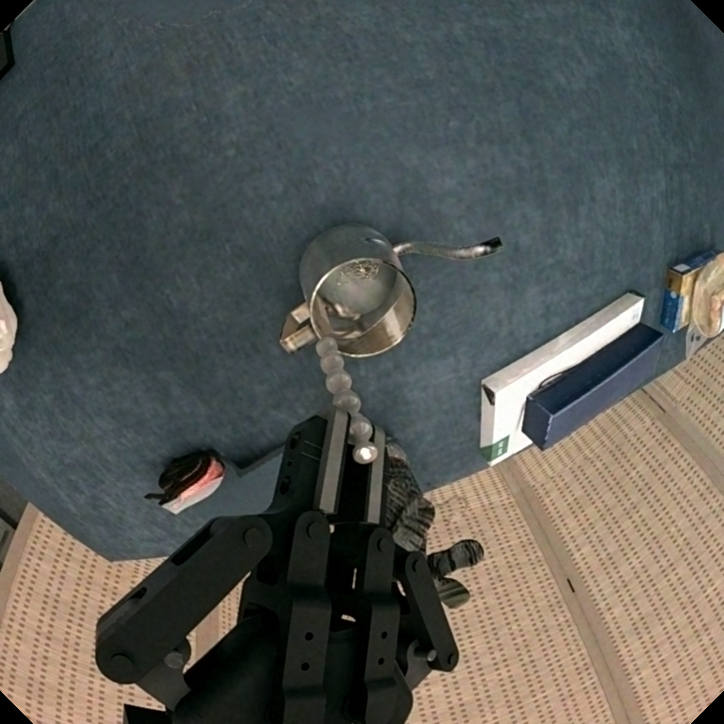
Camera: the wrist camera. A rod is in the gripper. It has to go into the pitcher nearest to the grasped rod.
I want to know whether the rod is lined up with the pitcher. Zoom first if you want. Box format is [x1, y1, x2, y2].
[140, 160, 450, 470]
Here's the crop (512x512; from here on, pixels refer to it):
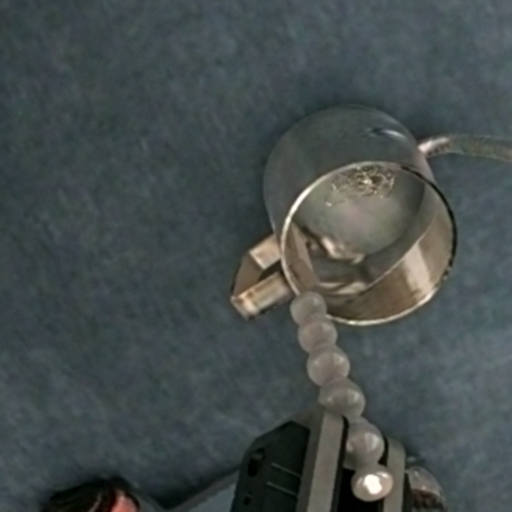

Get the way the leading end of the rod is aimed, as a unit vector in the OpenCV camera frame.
[-0.25, -0.49, 0.83]

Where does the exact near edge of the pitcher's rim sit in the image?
(353, 167)

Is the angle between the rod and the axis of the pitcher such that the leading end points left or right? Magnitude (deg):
6° left

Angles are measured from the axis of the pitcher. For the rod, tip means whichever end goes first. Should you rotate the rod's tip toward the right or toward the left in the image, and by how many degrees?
Toward the right, 6°

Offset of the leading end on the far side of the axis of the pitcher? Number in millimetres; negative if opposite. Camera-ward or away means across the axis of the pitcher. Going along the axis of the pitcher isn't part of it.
1.6

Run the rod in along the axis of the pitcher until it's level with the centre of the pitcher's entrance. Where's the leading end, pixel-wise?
(303, 268)

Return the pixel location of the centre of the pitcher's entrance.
(370, 247)

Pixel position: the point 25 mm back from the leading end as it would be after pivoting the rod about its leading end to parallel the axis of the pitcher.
(313, 351)

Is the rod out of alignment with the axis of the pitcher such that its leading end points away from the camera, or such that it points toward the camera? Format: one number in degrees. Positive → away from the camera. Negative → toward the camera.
1

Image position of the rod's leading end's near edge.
(303, 291)

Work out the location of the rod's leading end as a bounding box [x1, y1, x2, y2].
[290, 290, 324, 321]

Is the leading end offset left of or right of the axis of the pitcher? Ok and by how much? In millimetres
24.9 mm left

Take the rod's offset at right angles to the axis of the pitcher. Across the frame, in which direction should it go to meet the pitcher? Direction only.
right

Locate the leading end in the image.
(307, 306)
